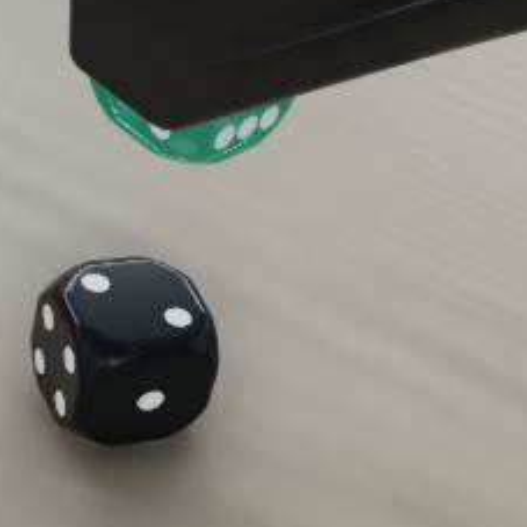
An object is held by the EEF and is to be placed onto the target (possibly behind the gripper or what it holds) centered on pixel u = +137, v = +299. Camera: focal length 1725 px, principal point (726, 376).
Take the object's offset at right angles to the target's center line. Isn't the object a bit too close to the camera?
No
